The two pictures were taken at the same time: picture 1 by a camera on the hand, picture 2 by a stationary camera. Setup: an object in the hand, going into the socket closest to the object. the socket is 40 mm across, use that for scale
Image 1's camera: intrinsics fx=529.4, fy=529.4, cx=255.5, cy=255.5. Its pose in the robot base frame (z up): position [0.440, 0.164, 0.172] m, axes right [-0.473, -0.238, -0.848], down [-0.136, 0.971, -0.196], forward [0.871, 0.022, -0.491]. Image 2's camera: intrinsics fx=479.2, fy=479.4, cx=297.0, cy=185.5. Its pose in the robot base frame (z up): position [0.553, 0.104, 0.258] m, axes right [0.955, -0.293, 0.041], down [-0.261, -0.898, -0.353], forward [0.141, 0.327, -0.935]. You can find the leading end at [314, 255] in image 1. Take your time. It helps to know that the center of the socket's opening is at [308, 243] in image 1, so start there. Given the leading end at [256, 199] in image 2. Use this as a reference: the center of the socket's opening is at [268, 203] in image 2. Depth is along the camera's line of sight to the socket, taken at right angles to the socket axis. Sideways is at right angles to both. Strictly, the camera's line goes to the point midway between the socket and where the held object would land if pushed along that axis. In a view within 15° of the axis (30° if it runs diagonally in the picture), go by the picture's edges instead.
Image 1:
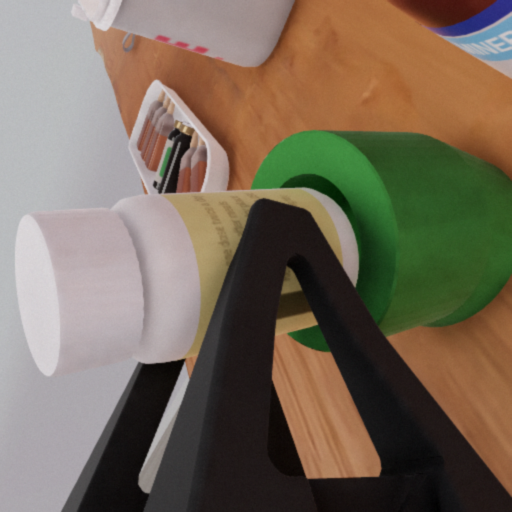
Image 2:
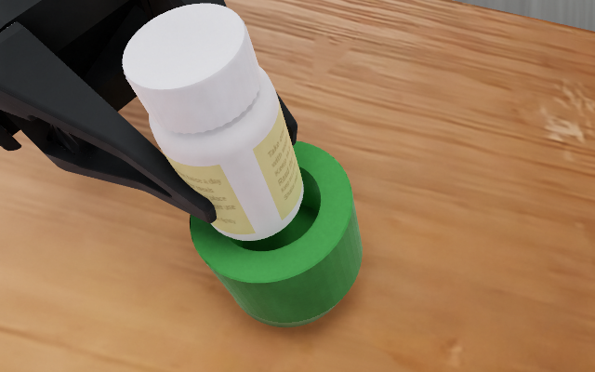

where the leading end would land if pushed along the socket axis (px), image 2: [257, 202]
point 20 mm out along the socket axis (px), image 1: [252, 252]
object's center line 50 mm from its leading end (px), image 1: [149, 278]
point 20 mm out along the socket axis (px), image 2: [254, 173]
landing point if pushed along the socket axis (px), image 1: [317, 254]
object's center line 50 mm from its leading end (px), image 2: [214, 110]
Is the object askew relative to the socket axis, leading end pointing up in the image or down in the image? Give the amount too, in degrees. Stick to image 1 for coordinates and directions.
down, 1.0 degrees
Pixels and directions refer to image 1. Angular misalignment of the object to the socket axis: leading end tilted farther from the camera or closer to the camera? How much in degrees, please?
closer, 0.6 degrees
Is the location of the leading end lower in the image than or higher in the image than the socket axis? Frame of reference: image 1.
lower
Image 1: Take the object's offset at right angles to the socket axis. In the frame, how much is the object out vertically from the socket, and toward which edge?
3.5 mm, toward the bottom edge
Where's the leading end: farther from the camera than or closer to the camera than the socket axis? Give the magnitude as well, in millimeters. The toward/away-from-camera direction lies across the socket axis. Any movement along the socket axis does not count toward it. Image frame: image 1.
closer, 3.3 mm
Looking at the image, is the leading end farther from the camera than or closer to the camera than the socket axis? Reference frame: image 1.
closer
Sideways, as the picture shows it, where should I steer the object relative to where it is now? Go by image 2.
Further right
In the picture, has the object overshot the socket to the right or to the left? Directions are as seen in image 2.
It has overshot to the left.
